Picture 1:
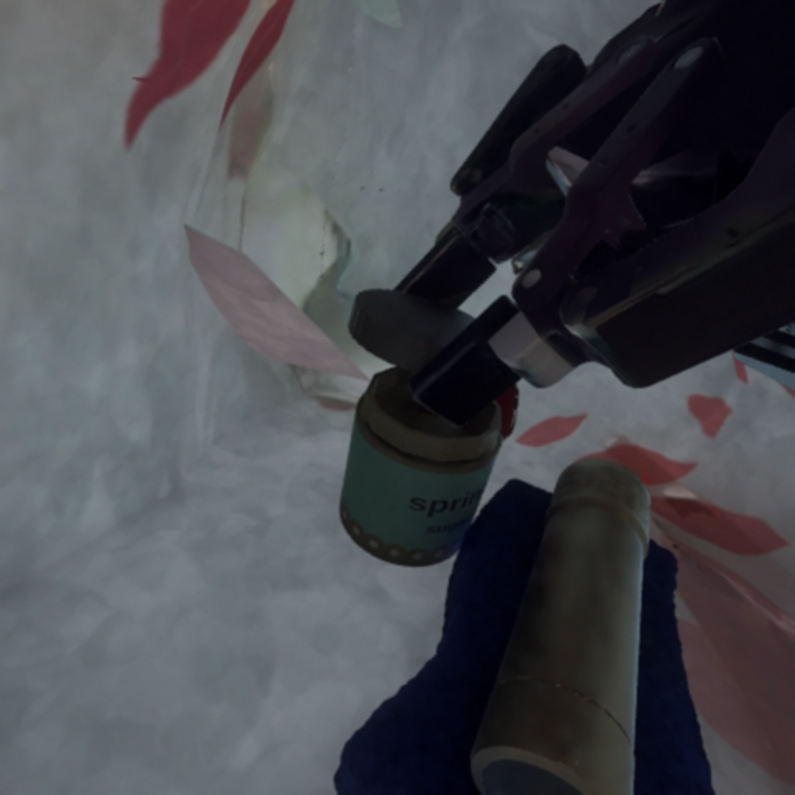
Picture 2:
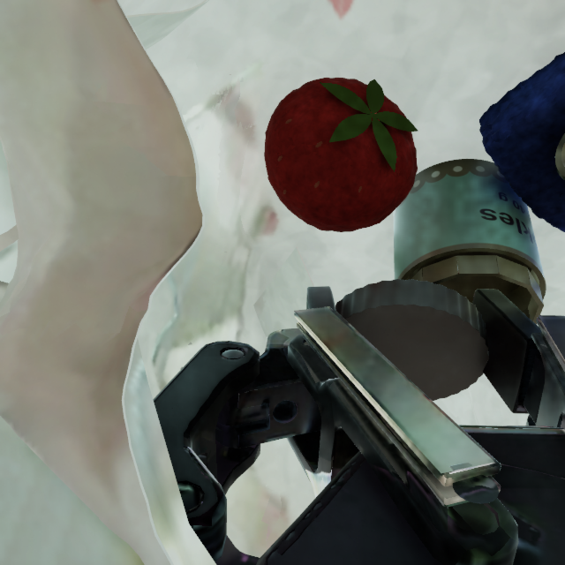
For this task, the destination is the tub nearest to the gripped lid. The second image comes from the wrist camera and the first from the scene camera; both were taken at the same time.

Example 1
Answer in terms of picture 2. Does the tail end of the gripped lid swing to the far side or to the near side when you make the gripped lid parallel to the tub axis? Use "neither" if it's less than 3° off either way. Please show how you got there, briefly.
If it were straight, the gripped lid would be seen about 57° from end-on
It's seen about 50° from end-on
Its tail end leans 57 - 50 = 7° to the near side, so its leading end points to the far side
=> far side
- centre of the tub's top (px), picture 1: (434, 398)
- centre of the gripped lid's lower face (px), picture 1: (419, 344)
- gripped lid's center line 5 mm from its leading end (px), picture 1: (423, 330)
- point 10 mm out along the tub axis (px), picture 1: (442, 370)
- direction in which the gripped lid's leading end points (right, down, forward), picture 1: [-0.28, 0.85, 0.45]
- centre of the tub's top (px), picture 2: (469, 315)
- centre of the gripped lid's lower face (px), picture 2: (403, 333)
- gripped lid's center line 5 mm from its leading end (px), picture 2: (403, 346)
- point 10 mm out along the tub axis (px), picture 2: (472, 342)
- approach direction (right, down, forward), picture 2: [0.12, -0.78, 0.61]
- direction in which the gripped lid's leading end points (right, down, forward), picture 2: [0.16, -0.71, 0.69]
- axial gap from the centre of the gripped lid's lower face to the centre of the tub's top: 7.9 mm
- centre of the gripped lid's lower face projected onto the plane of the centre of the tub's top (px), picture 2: (402, 312)
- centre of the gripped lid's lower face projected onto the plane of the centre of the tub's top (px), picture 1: (414, 365)
